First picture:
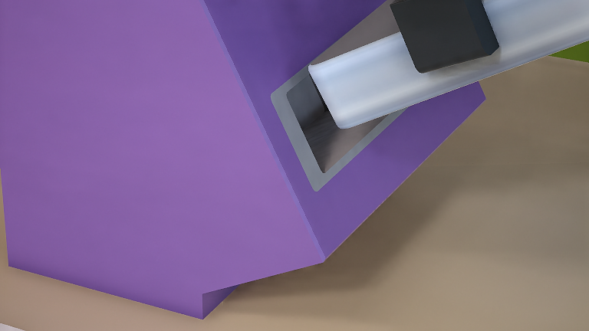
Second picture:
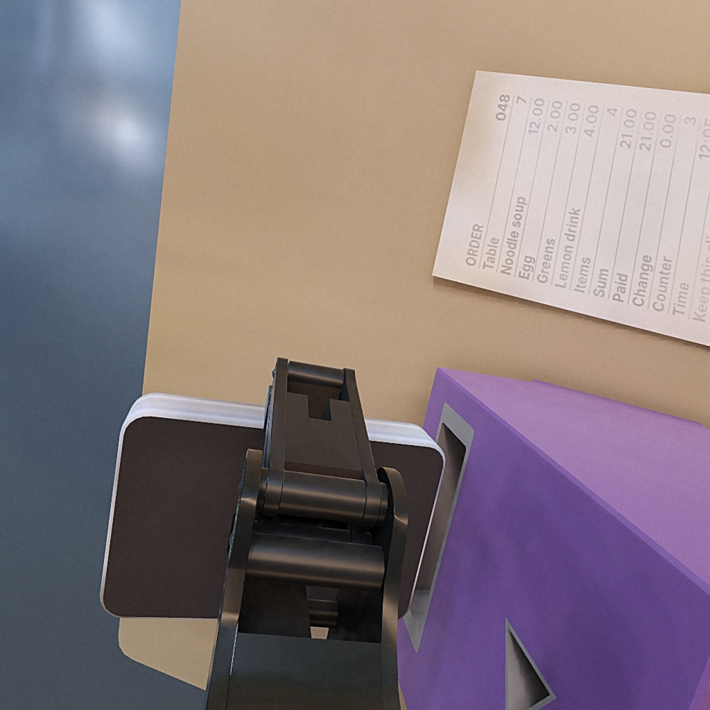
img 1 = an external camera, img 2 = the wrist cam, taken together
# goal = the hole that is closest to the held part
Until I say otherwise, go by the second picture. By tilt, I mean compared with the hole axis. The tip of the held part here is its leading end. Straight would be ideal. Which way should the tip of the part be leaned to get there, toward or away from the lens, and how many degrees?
Toward the lens, 2°
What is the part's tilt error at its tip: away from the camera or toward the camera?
The tip is off by 2° away from the camera.
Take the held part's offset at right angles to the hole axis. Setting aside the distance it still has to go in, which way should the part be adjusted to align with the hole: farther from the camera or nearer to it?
Farther
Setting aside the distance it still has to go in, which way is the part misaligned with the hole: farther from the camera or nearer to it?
Nearer
